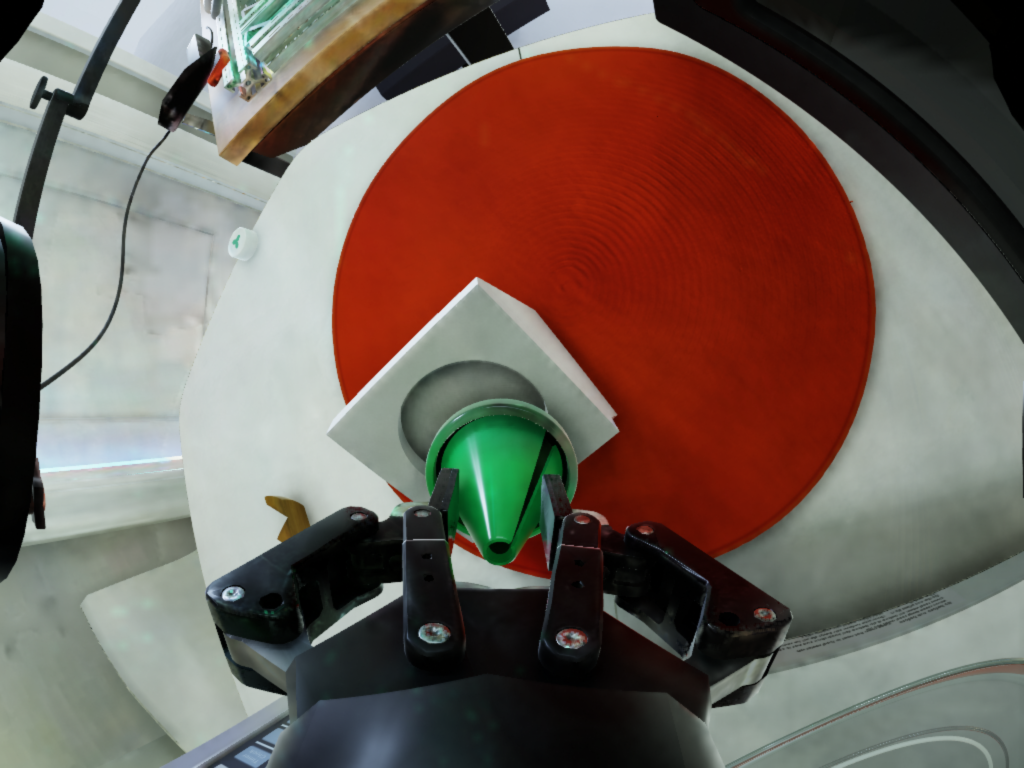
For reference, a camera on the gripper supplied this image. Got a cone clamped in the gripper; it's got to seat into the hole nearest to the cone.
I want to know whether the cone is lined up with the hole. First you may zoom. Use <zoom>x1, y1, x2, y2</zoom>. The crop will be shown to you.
<zoom>360, 270, 730, 640</zoom>
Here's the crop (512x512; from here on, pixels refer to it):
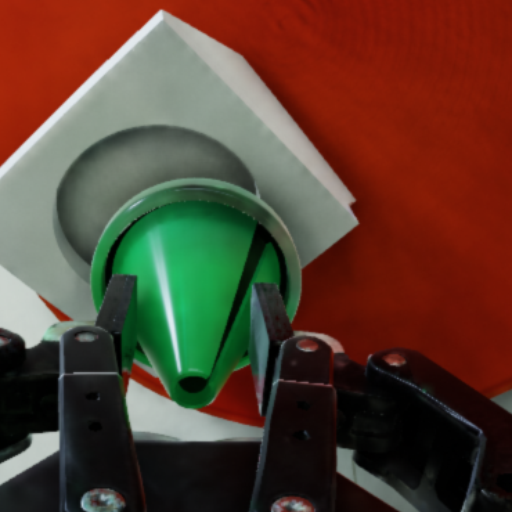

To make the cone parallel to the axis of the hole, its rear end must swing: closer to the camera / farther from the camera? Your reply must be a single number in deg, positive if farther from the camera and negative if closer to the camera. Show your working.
If it were straight, the cone would be seen about 36° from end-on
It's seen about 24° from end-on
Its rear end leans 36 - 24 = 12° closer to the camera, so its leading end points farther from the camera
=> +12

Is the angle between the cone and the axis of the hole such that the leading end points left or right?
Right

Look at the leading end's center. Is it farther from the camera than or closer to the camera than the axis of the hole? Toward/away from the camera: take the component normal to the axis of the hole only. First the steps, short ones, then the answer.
Leading end at (196, 276), hole at (157, 222)
Gap along the axis ≈ 8.7 mm
Pushed straight in, it lands at (194, 262)
Its miss has a component of 42.7 px farther from the camera
Scale that way ≈ 2.43 px/mm
Offset = 42.7 / 2.43 = 17.6 mm
=> Farther
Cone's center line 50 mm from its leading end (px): (193, 351)
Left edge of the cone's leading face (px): (95, 282)
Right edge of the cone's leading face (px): (298, 268)
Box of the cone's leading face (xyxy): [94, 177, 298, 363]
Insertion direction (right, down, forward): [-0.10, -0.42, 0.90]
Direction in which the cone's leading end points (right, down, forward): [-0.01, -0.23, 0.97]
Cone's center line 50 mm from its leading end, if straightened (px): (210, 380)
